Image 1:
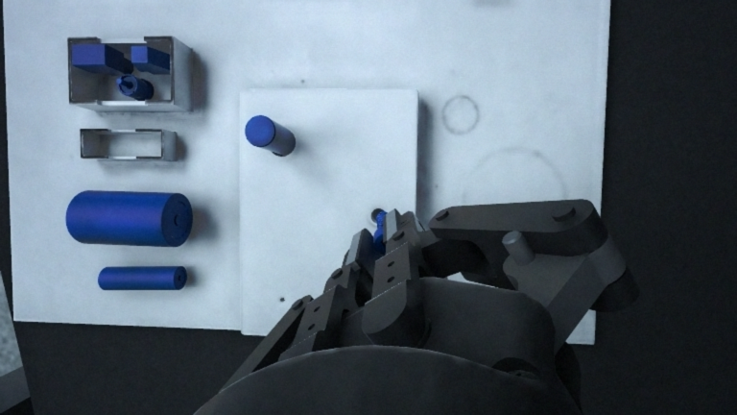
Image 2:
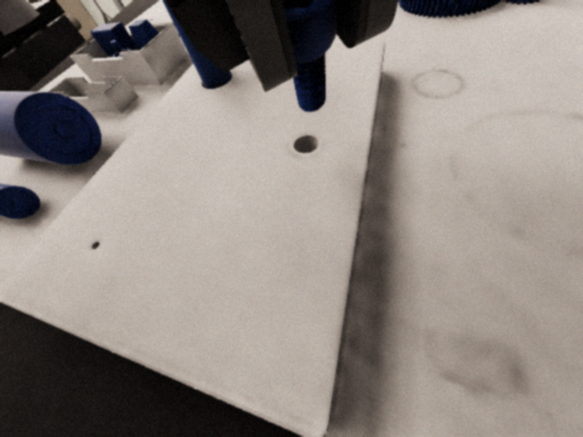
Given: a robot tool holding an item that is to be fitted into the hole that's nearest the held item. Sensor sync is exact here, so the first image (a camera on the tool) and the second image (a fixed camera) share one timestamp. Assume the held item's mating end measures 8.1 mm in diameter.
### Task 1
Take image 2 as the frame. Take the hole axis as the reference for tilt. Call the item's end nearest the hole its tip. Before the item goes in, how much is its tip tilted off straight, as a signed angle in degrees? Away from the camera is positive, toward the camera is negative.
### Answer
+22.8°
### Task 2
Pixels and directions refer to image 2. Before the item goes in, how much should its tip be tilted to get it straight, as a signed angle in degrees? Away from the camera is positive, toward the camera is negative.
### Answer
-22.8°
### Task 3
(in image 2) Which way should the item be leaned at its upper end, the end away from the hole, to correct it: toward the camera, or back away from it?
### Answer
Back away from it
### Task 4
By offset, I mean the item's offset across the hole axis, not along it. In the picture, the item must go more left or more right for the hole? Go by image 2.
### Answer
More left
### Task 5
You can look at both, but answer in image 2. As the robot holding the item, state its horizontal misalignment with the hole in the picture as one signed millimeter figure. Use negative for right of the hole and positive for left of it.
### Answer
-3.3 mm
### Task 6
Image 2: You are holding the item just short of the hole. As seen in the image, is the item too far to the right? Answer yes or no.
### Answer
Yes
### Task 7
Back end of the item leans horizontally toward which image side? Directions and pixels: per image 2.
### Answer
Left
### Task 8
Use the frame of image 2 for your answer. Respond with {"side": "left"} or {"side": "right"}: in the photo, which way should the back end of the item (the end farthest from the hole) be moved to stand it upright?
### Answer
{"side": "right"}
